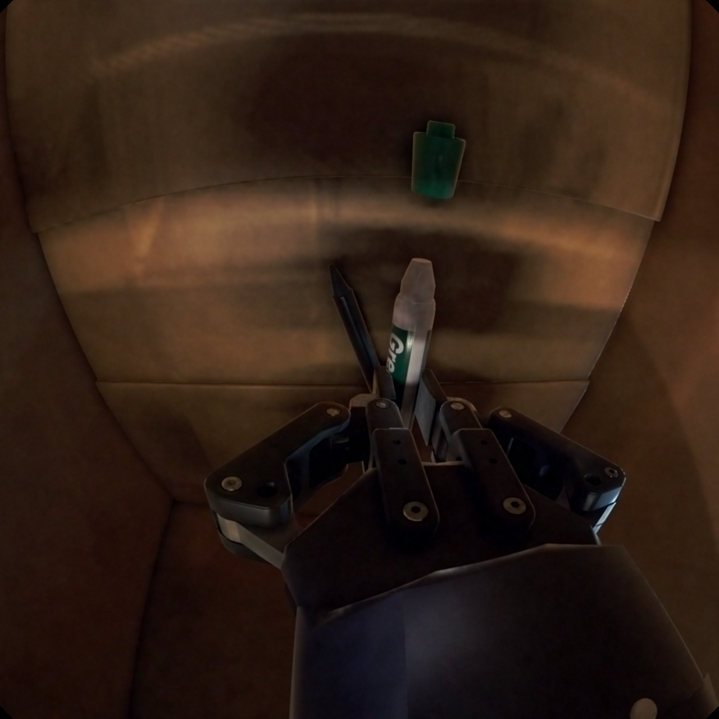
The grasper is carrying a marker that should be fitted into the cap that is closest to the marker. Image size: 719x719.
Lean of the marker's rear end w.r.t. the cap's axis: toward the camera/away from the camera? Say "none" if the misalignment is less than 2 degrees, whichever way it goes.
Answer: Toward

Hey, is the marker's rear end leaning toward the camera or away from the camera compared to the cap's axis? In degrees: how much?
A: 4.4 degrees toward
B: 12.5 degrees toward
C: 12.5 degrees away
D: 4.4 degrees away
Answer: B

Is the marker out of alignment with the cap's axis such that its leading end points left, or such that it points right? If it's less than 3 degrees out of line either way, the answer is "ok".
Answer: ok

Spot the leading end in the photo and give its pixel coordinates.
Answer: (421, 260)

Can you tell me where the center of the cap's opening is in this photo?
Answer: (432, 192)

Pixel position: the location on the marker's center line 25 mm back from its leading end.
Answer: (413, 315)

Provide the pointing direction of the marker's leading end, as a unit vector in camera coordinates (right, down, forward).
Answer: [0.08, -0.87, -0.48]

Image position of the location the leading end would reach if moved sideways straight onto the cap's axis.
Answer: (422, 257)

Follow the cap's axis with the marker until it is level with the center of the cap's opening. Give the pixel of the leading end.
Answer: (432, 194)
